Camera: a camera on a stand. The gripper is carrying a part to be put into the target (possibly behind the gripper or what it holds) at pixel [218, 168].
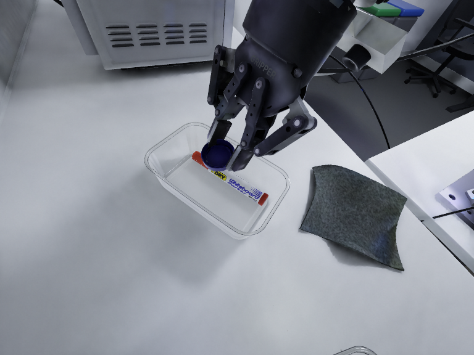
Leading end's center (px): (218, 157)
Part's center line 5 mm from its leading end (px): (218, 155)
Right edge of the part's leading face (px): (235, 157)
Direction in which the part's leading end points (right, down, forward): [0.02, 0.42, 0.91]
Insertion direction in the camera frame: [-0.11, 0.57, 0.81]
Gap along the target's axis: 14 mm
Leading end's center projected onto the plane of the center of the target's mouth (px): (218, 163)
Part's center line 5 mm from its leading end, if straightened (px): (219, 154)
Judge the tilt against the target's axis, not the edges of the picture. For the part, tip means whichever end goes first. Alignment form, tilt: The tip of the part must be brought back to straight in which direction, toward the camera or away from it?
The tip must be brought back 10° toward the camera.
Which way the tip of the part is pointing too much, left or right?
It points too much to the right.
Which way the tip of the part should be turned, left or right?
It should be turned to the left.
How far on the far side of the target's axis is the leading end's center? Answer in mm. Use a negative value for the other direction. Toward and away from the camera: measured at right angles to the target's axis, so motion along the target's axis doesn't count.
7
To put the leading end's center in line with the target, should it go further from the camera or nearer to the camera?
Nearer
